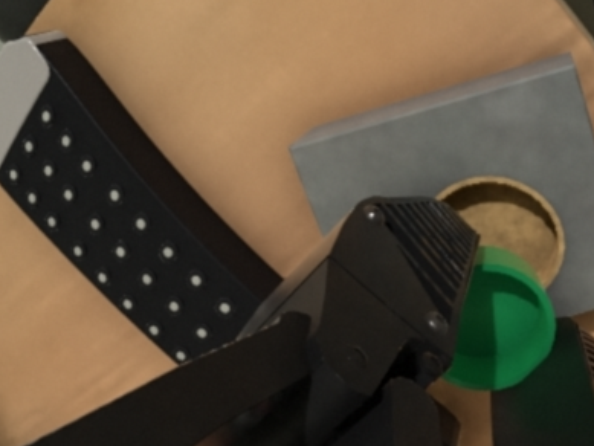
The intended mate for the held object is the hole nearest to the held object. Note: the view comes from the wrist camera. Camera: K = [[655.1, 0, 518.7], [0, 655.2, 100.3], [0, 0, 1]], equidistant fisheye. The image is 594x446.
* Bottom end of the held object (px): (481, 304)
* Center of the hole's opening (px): (490, 245)
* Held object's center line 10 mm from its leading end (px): (483, 320)
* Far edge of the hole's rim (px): (481, 303)
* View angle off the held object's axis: 21.8°
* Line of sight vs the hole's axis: 25.1°
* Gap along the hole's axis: 7.5 mm
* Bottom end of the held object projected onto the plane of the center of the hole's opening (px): (483, 289)
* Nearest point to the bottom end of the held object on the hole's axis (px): (488, 259)

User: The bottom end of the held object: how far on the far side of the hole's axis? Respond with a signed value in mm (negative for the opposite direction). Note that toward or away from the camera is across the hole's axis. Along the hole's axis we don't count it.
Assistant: 12.2

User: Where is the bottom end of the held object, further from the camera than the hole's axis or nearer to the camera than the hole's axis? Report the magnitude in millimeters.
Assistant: 12.2 mm further

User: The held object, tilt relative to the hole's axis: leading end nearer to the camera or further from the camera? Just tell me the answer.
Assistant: Further

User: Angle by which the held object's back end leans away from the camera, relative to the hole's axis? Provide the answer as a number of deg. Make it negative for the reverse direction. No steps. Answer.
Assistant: -9.5

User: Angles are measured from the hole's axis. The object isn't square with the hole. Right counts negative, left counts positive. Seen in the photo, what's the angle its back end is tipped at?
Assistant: -6.5°

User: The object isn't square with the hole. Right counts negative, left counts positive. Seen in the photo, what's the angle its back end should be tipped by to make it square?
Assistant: 6.5°
